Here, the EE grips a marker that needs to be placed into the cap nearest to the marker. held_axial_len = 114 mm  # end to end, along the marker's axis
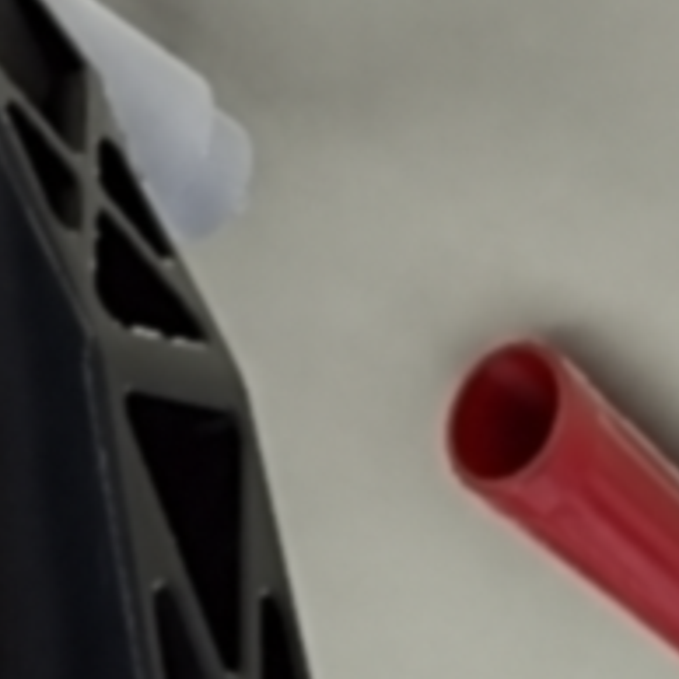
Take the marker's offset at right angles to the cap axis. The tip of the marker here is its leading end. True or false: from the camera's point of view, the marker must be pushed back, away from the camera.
True

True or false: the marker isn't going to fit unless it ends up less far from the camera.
False

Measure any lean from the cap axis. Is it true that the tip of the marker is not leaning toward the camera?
Yes

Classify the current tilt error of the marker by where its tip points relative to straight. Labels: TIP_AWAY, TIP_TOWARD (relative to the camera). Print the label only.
TIP_AWAY

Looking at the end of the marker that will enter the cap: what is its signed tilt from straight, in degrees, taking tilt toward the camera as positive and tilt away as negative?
-8°

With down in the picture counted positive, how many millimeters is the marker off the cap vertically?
1.5 mm

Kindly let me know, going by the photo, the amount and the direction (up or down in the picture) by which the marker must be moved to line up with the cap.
Up, 1.5 mm

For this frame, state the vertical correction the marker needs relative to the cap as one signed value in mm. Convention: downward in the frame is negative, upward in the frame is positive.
+1.5 mm

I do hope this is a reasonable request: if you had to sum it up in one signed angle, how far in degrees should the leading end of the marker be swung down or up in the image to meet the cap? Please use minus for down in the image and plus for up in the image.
-5°

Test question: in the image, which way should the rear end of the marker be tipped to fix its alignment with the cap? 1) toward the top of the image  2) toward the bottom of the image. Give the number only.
1

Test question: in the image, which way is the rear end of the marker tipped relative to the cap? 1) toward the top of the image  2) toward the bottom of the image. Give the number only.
2
